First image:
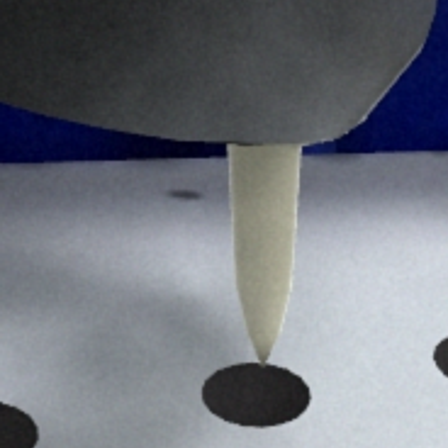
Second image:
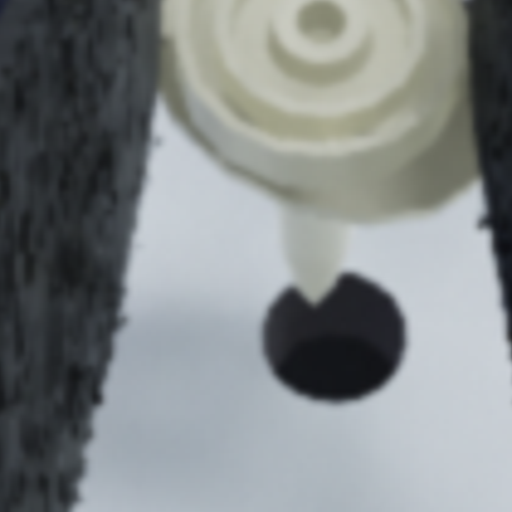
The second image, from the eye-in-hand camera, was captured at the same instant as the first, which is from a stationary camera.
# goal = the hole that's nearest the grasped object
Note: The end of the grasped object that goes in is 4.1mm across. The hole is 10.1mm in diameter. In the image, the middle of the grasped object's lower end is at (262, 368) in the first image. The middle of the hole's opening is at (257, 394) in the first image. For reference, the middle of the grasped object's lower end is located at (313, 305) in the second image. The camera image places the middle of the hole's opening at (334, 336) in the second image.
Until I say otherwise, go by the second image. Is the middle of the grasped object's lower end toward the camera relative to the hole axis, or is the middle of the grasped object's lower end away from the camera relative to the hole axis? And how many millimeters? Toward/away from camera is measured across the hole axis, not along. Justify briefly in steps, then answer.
The second image: leading end at (313, 305), hole at (334, 336)
The first image: leading end at (262, 368), hole at (257, 394)
Let g be the gap along the axis, d the offset away from the second image's camera, and s the offset to the right in the second image
s ≈ -1.5 mm
In the second image it looks 2.2 mm out along the axis: 0.41 g + 0.91 d + 0.01 s = 2.2
In the first image it looks 2.6 mm out along the axis: 0.76 g + 0.35 d - 0.55 s = 2.6
Solving: g = 1.5 mm, d = 1.7 mm
Final answer: 1.7 mm away
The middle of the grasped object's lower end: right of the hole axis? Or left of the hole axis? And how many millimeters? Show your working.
Leading end at (313, 305), hole at (334, 336)
Gap along the axis ≈ 1.7 mm
Pushed straight in, it lands at (313, 315)
Its miss has a component of 20.6 px left
Scale that way ≈ 14.18 px/mm
Offset = 20.6 / 14.18 = 1.5 mm
Final answer: 1.5 mm left
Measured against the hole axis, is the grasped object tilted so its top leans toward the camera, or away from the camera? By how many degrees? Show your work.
If it were straight, the grasped object would be seen about 25° from end-on
It's seen about 25° from end-on
Its top leans 25 - 25 = 0°
Final answer: 0 degrees
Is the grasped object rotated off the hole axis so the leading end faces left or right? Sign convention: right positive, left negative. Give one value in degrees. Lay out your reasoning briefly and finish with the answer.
Leading end at (313, 305)
30 mm back along its center line: (319, 94)
If it were straight, that would be at (308, 96)
The difference has a component of 10.9 px right
At about 16.61 px/mm, that's 10.9 / 16.61 = 0.7 mm
Its top leans asin(0.7 / 30) = 1° that way, so its leading end points left
Final answer: -1
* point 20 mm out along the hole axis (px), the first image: (253, 227)
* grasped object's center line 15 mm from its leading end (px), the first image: (263, 247)
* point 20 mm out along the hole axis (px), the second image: (333, 208)
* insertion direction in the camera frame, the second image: [0.00, 0.39, 0.92]
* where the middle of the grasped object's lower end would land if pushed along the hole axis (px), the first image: (263, 381)
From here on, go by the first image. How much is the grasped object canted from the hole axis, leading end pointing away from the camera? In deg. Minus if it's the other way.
1
